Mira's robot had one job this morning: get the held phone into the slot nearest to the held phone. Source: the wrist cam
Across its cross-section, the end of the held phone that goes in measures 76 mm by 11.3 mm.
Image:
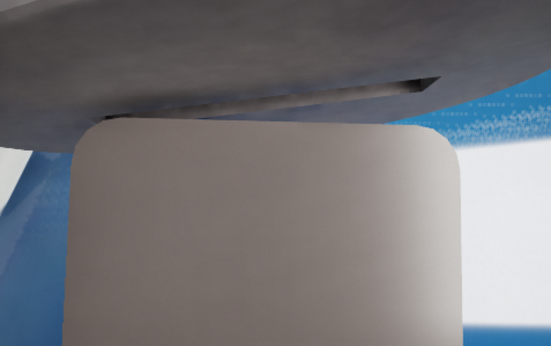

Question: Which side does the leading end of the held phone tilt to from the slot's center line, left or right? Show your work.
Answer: Leading end at (271, 125)
30 mm back along its center line: (268, 272)
If it were straight, that would be at (290, 271)
The difference has a component of 21.8 px left
At about 4.95 px/mm, that's 21.8 / 4.95 = 4.4 mm
Its back end leans asin(4.4 / 30) = 8° that way, so its leading end points right
Answer: Right

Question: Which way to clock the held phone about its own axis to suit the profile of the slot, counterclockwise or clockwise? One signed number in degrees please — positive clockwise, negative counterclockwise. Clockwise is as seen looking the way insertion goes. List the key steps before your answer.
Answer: Across its leading end, its midline runs from (105, 121) to (429, 129)
Matched to the slot, that would run from (105, 121) to (430, 129)
So it's rolled about 1° clockwise
Answer: -1

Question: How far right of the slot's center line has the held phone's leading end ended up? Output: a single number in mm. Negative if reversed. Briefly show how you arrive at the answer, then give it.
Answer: Leading end at (271, 125), slot at (268, 103)
Gap along the axis ≈ 7.8 mm
Pushed straight in, it lands at (266, 89)
Its miss has a component of 0.3 px left
Scale that way ≈ 4.49 px/mm
Offset = 0.3 / 4.49 = 0.1 mm
Answer: -0.1

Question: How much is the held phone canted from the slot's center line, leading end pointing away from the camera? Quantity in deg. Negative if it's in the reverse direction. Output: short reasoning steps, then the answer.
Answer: If it were straight, the held phone would be seen about 80° from end-on
It's seen about 81° from end-on
Its back end leans 81 - 80 = 1° away from the camera, so its leading end points towards the camera
Answer: -1

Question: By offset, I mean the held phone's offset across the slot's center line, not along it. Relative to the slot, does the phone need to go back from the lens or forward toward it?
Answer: Back from the lens, 14.9 mm.

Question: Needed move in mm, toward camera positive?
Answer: -14.9 mm
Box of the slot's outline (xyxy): [86, 76, 442, 129]
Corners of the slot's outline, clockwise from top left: (86, 118), (442, 76), (422, 91), (106, 129)
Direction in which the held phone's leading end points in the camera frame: [0.01, -1.00, 0.09]
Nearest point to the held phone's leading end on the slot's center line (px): (272, 136)
